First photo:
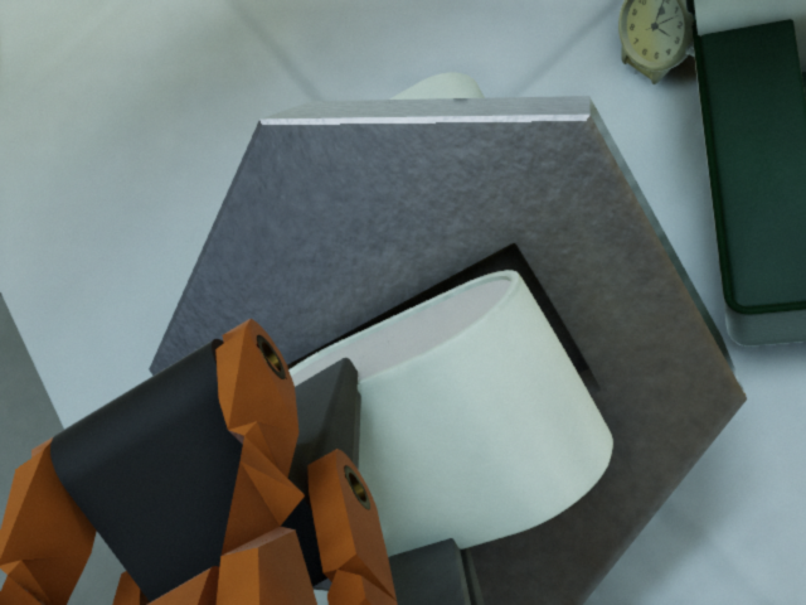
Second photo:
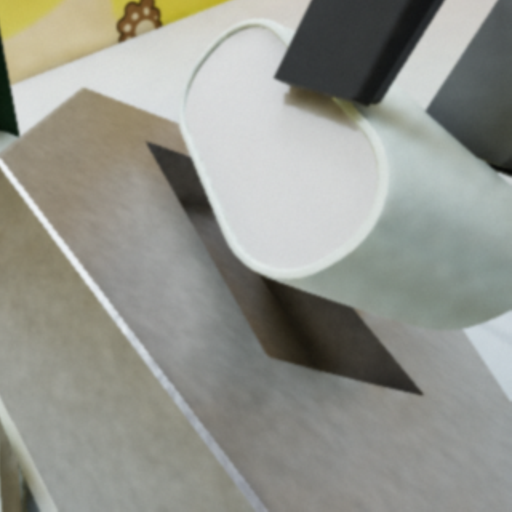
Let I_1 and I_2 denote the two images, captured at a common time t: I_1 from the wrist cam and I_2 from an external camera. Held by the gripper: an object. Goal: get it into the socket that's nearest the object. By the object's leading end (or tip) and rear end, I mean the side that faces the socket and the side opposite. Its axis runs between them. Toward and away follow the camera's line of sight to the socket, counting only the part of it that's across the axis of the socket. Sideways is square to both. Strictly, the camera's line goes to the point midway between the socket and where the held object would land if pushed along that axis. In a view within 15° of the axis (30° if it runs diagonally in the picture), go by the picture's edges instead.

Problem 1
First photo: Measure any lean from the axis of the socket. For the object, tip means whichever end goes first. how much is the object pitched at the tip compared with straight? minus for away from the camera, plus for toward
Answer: +8°
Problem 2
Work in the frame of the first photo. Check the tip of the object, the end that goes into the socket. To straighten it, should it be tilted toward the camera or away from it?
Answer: Away from it
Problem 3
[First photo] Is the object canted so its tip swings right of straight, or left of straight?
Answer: Right
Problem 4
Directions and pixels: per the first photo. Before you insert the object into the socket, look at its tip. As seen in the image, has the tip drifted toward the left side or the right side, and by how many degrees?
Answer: The right side, 5 degrees
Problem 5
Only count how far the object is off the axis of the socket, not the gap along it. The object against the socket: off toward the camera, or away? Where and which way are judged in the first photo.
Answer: toward the camera
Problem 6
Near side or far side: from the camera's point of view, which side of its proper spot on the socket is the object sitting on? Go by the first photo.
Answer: Near side
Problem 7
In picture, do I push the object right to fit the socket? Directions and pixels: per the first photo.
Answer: No
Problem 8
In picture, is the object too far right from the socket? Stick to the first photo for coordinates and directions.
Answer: Yes
